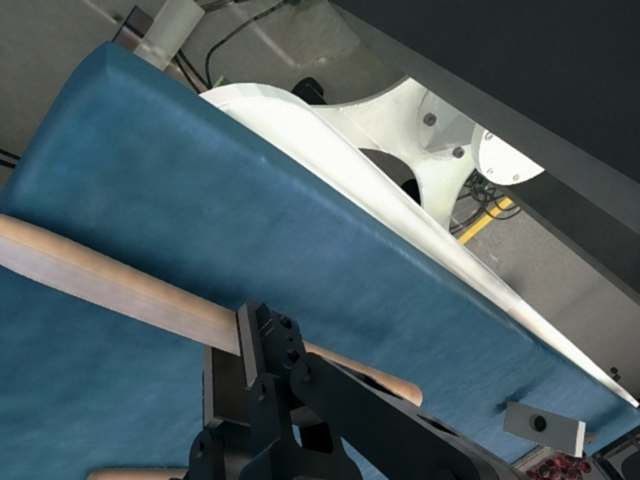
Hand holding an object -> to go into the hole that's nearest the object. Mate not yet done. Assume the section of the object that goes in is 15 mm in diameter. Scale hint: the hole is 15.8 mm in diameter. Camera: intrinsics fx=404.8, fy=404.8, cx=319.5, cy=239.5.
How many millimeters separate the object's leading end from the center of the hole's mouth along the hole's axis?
Can't tell exactly when looking along the axis: about 210 to 258 mm. A side view would help.
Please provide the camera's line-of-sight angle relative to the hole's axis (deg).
15
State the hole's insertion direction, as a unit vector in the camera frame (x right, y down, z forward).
[0.64, 0.38, 0.67]
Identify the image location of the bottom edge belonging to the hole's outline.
(539, 432)
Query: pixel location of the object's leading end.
(414, 398)
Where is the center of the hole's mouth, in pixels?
(537, 422)
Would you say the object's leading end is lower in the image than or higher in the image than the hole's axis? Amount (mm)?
4.4 mm lower
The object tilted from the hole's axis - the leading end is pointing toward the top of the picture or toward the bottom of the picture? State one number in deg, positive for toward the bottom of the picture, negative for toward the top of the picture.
6
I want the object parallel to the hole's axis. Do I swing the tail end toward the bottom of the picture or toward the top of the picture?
down
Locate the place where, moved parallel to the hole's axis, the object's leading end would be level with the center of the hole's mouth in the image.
(535, 428)
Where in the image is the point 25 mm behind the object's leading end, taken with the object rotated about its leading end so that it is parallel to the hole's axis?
(390, 392)
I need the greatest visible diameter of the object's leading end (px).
23
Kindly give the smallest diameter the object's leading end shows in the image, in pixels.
19
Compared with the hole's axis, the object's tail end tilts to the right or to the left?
left
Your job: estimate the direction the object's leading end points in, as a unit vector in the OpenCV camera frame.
[0.70, 0.44, 0.56]
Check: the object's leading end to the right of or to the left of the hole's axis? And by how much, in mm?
2.5 mm left
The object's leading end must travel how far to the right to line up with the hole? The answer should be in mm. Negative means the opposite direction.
2.5
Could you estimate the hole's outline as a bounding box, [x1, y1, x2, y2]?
[528, 413, 546, 432]
